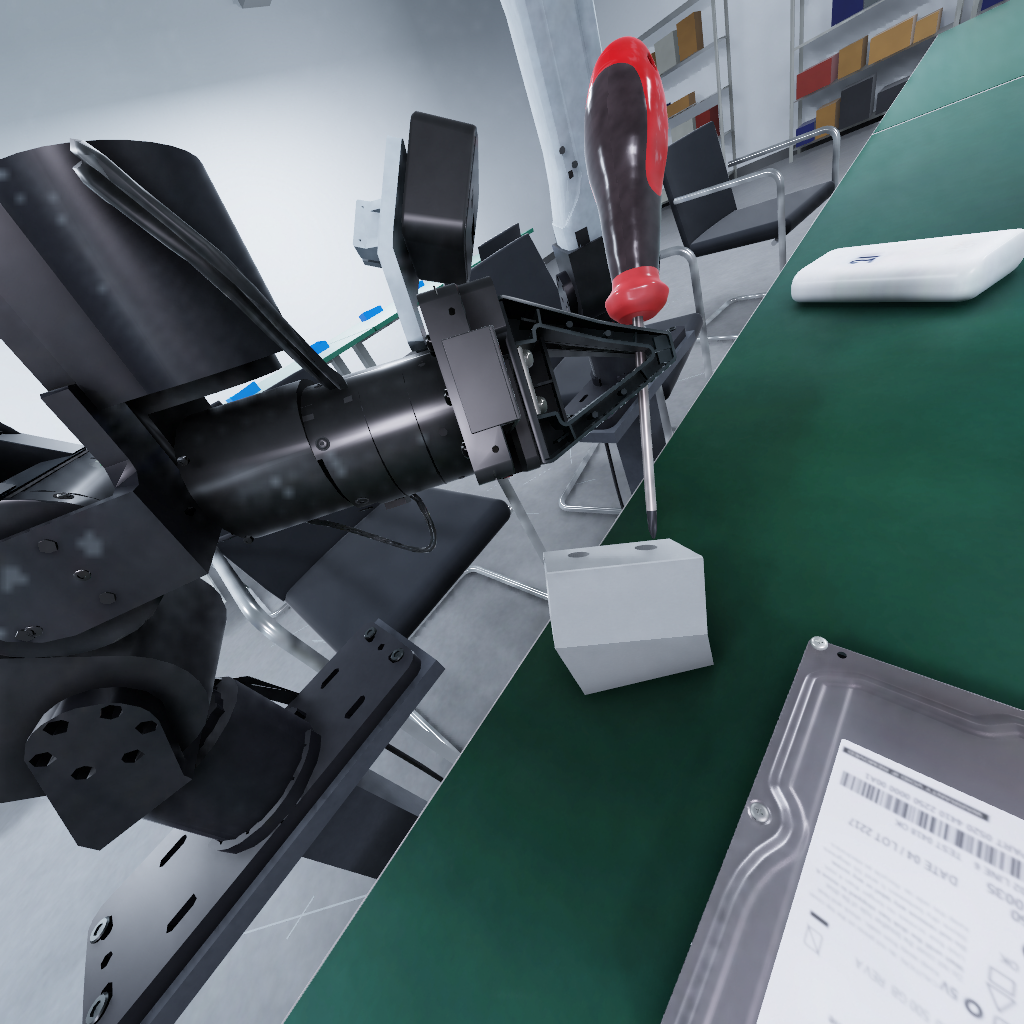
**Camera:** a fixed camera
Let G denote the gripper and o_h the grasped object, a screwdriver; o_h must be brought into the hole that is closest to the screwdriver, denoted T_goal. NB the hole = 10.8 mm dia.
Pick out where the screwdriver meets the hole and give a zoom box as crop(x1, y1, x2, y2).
crop(610, 480, 710, 580)
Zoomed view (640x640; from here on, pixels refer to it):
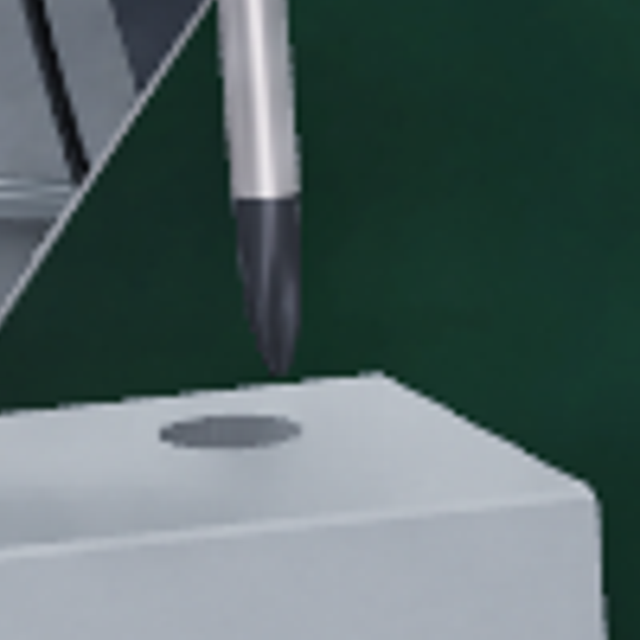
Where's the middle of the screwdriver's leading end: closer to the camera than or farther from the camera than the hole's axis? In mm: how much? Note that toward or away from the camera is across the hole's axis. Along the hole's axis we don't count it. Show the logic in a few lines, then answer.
Leading end at (278, 374), hole at (230, 431)
Gap along the axis ≈ 4.4 mm
Pushed straight in, it lands at (282, 430)
Its miss has a component of 0.6 px closer to the camera
Scale that way ≈ 3.22 px/mm
Offset = 0.6 / 3.22 = 0.2 mm
So: closer, 0.2 mm
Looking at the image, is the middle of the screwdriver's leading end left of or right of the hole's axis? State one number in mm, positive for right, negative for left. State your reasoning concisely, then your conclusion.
Leading end at (278, 374), hole at (230, 431)
Gap along the axis ≈ 4.4 mm
Pushed straight in, it lands at (282, 430)
Its miss has a component of 52.2 px right
Scale that way ≈ 13.81 px/mm
Offset = 52.2 / 13.81 = 3.8 mm
So: 3.8
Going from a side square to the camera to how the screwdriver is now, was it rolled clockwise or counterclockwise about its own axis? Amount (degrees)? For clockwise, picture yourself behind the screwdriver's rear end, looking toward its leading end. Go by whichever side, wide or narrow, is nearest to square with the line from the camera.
Can't tell exactly from this view: somewhere between 15° clockwise and 31° counterclockwise. A closer look or another angle would help.
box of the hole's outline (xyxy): [156, 414, 304, 449]
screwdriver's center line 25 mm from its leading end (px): (258, 48)
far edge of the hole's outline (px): (229, 414)
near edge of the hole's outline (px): (230, 449)
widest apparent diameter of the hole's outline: 147 px
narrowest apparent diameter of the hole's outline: 34 px
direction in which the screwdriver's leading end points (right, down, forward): [0.10, 0.99, 0.12]
